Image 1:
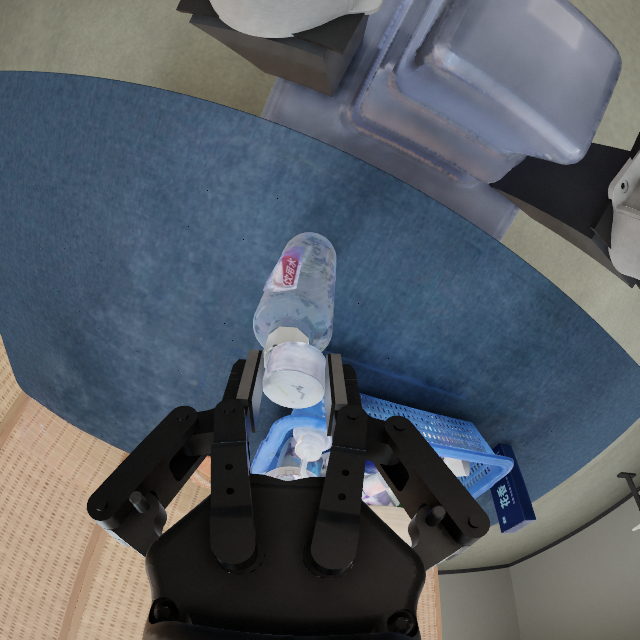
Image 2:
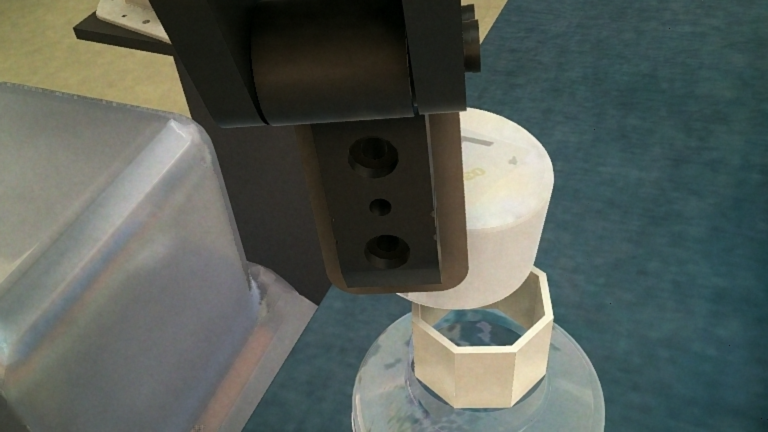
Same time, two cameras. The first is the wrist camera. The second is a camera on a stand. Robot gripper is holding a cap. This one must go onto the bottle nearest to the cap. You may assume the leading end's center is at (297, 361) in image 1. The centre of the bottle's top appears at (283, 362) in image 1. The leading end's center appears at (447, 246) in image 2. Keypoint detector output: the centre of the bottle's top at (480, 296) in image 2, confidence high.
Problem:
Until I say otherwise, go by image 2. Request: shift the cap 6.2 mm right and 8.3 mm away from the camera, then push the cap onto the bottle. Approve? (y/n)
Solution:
No. That move goes the wrong way. Swing the cap's tail end 6.2° left, pivoting on its leading end. Shift the cap 6.2 mm right and 8.3 mm toward the camera. Then guide it straight on.
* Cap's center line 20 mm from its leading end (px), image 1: (293, 389)
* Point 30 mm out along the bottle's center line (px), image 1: (275, 399)
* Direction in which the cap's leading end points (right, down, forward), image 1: [0.07, -0.64, 0.77]
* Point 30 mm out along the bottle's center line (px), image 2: (482, 173)
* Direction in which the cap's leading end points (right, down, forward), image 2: [-0.03, 0.72, 0.69]
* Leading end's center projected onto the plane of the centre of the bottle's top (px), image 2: (447, 263)
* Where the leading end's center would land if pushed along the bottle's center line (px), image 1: (298, 355)
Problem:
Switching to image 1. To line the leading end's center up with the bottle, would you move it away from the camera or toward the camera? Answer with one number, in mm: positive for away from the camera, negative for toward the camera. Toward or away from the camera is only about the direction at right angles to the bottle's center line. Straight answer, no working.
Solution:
7.1
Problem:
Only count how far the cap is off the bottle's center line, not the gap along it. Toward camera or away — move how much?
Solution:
7.1 mm away from the camera.
